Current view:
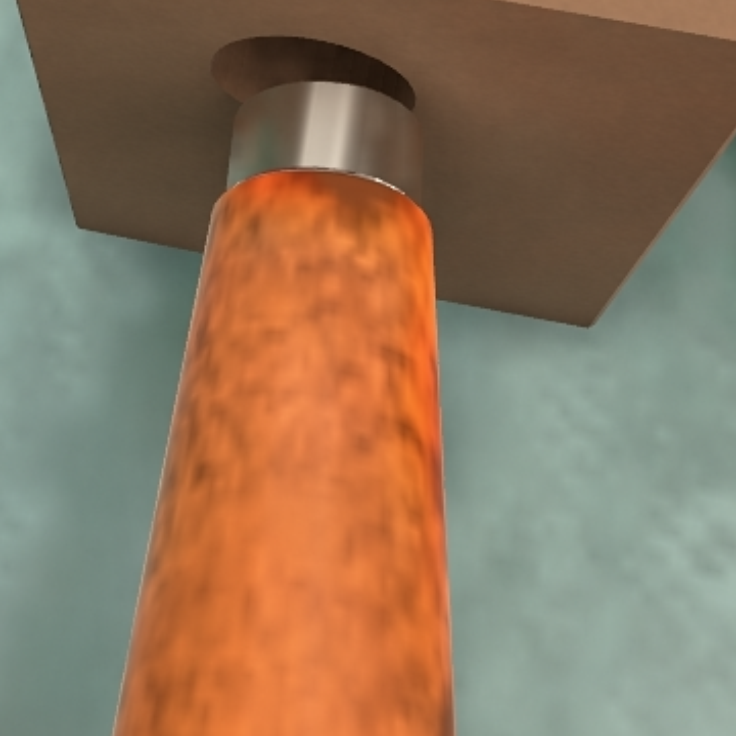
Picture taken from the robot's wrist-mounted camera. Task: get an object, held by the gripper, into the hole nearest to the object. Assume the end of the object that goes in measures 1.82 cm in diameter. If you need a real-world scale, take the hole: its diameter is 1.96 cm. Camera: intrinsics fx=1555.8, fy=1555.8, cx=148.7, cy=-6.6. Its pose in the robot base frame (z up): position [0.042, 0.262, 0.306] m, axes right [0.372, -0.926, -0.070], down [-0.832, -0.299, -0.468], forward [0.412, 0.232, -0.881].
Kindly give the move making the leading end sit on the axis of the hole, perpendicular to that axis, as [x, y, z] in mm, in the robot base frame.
[-0.3, 2.1, 0.1]

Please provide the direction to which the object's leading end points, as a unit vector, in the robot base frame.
[0.96, 0.26, -0.12]

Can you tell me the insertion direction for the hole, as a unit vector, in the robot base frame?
[0.99, 0.16, 0.00]

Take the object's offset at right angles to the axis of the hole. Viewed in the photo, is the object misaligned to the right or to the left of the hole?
Right

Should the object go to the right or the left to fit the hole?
It should go to the left.

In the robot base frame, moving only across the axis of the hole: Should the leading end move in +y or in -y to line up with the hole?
+y

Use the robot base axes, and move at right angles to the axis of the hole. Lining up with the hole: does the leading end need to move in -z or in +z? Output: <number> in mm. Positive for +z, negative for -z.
0.1

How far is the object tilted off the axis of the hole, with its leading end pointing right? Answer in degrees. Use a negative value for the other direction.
-5

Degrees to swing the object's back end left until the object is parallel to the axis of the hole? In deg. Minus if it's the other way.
5

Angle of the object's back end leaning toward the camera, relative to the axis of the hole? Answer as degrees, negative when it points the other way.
7

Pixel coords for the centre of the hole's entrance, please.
(311, 85)

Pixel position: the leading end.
(328, 116)

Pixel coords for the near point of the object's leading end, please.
(337, 67)

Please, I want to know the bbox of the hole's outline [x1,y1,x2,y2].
[209, 36, 415, 129]

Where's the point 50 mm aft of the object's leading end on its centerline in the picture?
(287, 687)

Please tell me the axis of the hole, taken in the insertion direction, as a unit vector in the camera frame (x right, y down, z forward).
[0.22, -0.87, 0.44]

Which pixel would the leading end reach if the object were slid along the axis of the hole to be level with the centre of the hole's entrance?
(333, 89)
